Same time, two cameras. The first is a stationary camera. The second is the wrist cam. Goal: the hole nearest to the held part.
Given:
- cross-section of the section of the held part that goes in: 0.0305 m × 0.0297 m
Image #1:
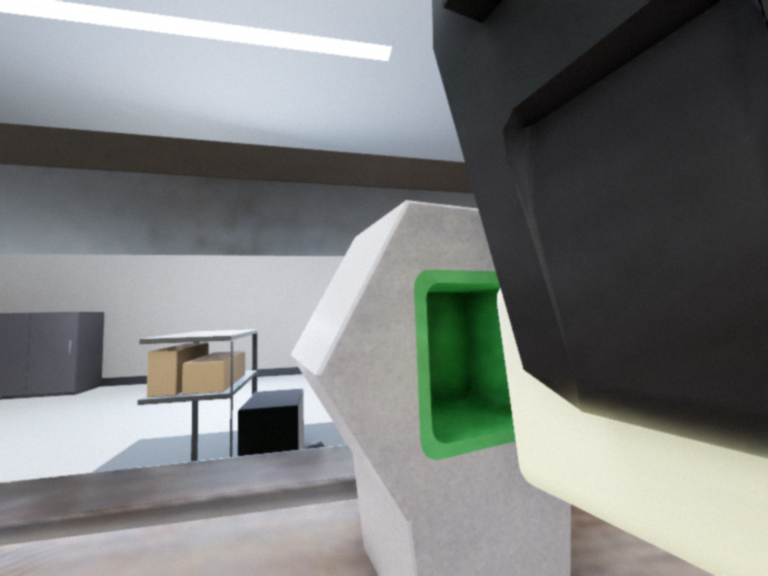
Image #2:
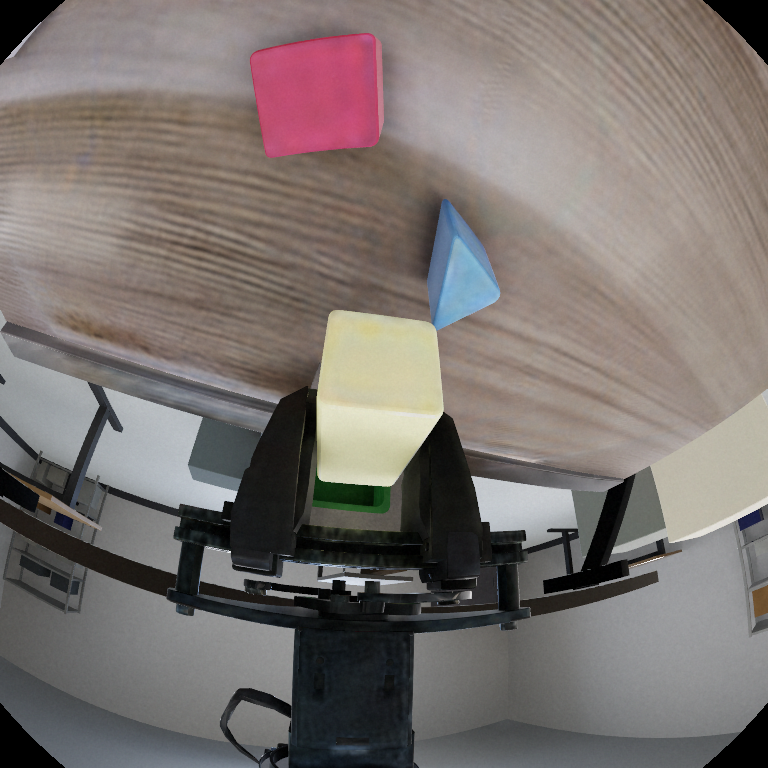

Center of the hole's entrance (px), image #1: (491, 356)
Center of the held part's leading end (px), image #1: (570, 369)
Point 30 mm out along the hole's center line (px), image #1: (632, 379)
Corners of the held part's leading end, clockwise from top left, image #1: (490, 283), (609, 280), (639, 443), (517, 488)
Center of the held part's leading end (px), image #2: (357, 448)
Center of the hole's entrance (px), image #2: (347, 467)
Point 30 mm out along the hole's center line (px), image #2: (355, 437)
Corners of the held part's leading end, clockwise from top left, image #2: (323, 410), (395, 417), (394, 487), (316, 481)
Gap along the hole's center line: 21.6 mm
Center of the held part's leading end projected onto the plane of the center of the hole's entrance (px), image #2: (352, 468)
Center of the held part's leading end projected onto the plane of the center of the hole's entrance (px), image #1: (484, 355)
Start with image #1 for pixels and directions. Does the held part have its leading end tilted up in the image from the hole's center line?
No
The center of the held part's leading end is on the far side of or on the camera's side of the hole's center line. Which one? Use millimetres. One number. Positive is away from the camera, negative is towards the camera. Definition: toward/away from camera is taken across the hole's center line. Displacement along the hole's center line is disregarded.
-2.2
